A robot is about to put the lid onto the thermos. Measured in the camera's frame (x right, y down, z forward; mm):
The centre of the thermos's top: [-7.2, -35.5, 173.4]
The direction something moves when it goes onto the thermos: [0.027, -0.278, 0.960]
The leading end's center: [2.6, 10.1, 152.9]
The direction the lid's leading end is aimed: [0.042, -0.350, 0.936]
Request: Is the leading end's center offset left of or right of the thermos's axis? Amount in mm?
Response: Right, 10.6 mm

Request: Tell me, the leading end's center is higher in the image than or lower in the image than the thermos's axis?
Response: Lower

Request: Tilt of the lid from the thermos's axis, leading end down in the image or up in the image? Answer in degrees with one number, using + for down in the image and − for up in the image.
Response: -4

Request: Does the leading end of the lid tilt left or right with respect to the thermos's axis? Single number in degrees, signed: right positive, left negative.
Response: +1
